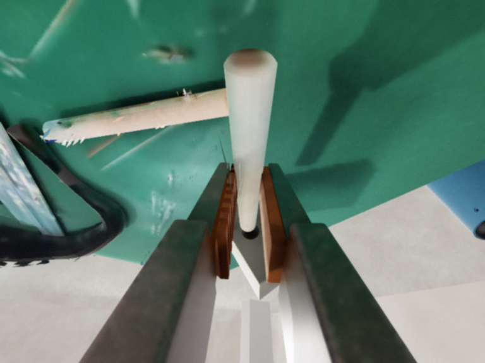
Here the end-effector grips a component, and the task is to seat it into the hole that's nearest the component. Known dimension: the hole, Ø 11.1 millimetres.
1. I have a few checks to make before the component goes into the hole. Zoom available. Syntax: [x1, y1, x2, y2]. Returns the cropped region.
[200, 170, 300, 270]
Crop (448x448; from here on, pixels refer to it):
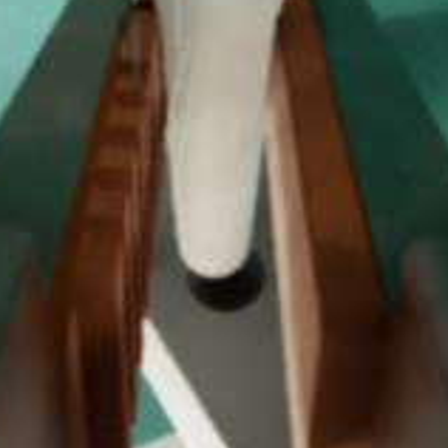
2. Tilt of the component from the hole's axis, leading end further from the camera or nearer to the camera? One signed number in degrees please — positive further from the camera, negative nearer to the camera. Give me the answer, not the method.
12
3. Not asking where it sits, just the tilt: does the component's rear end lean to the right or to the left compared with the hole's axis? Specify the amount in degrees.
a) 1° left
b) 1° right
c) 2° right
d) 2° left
c
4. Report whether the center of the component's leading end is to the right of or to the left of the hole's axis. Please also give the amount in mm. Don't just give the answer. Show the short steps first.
Leading end at (213, 244), hole at (226, 276)
Gap along the axis ≈ 9.4 mm
Pushed straight in, it lands at (216, 274)
Its miss has a component of 9.7 px to the left
Scale that way ≈ 6.35 px/mm
Offset = 9.7 / 6.35 = 1.5 mm
So: 1.5 mm left
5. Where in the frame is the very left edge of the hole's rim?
(190, 278)
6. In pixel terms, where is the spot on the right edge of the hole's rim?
(262, 273)
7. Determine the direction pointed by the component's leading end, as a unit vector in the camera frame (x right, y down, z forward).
[0.02, 0.54, 0.84]
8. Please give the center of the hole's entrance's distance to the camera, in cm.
12.7 cm
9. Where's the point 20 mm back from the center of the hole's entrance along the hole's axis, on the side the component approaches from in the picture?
(221, 205)
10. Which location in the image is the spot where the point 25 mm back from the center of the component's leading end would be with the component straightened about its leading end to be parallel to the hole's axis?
(204, 141)
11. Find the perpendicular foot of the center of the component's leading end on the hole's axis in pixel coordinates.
(224, 245)
